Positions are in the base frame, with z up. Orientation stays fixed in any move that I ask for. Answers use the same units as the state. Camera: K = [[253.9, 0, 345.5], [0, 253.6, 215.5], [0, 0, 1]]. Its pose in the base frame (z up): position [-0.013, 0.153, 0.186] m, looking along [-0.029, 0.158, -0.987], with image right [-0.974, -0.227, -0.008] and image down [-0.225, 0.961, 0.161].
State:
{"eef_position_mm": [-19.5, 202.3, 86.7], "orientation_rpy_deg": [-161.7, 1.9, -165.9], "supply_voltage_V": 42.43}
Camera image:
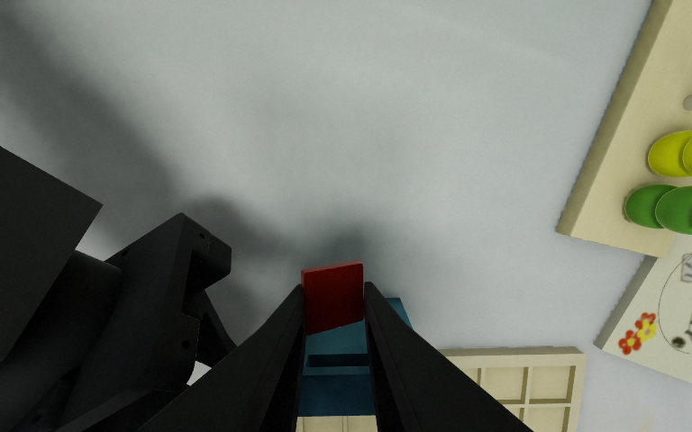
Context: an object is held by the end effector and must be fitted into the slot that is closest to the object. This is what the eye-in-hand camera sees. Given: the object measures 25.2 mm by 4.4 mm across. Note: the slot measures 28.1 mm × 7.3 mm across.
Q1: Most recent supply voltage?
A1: 42.43 V
